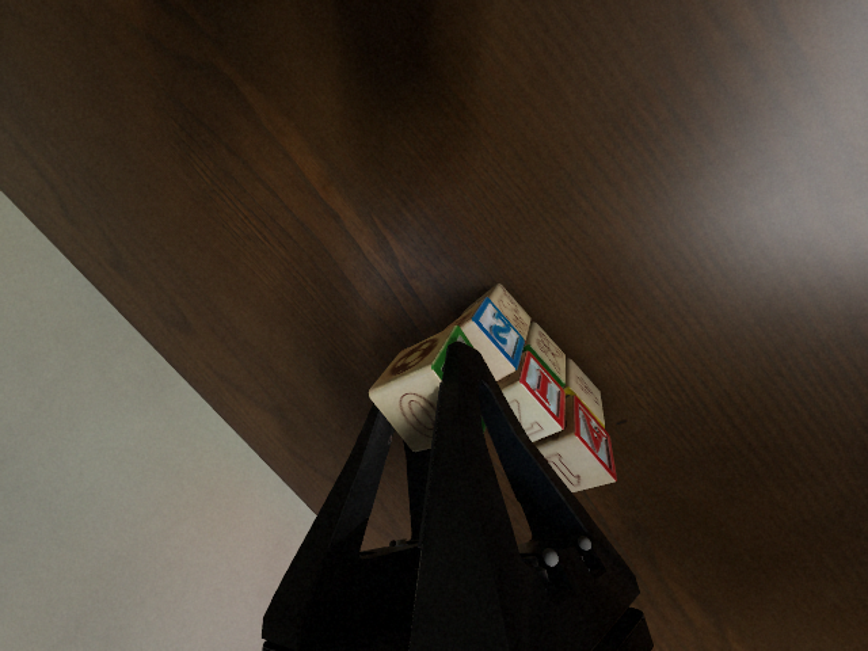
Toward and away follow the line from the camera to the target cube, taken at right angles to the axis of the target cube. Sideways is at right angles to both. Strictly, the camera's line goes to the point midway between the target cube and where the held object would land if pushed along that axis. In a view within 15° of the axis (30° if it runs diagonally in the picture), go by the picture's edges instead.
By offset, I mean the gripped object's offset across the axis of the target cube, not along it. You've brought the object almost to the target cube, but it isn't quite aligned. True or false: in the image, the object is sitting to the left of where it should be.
True

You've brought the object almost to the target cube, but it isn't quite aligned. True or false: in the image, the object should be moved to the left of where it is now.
False

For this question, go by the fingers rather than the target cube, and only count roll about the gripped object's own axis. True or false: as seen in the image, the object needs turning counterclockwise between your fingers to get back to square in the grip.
True

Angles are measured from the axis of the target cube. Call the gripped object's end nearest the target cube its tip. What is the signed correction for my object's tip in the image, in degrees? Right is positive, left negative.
3°

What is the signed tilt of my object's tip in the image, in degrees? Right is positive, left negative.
-3°

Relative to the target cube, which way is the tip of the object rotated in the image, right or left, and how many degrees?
Left, 3 degrees

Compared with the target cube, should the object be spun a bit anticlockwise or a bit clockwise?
anticlockwise
